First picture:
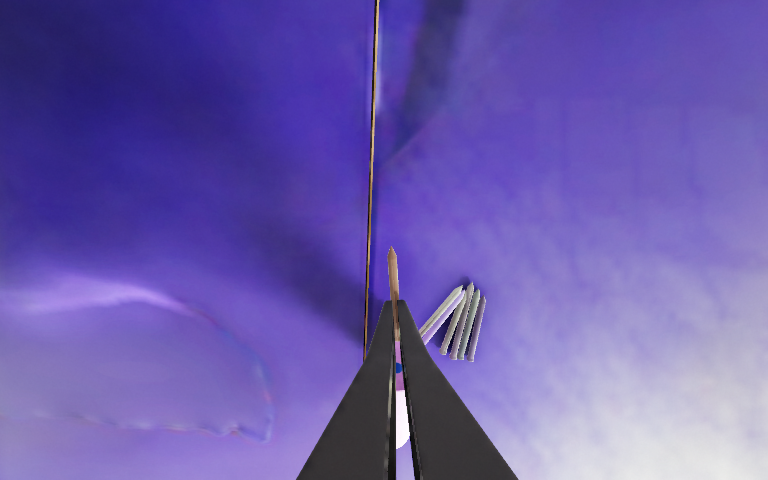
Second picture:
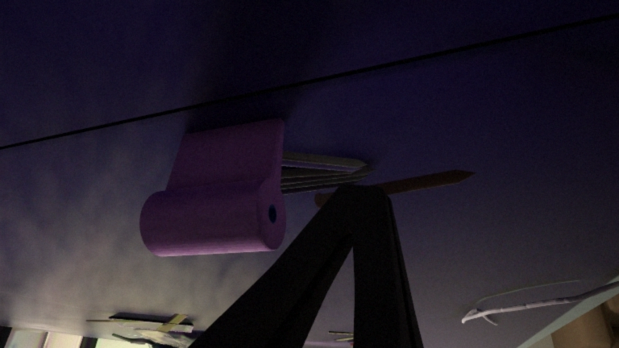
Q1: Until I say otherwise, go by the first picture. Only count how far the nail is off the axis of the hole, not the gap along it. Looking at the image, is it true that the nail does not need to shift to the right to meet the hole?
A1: No
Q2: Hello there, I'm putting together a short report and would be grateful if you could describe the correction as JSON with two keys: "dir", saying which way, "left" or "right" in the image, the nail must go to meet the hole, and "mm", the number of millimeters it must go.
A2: {"dir": "right", "mm": 1}
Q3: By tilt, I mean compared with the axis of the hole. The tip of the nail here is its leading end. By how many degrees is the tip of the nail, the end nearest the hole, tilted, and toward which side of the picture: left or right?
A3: 8° to the right
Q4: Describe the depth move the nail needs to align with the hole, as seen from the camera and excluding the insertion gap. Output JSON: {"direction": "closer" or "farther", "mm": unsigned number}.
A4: {"direction": "closer", "mm": 3}
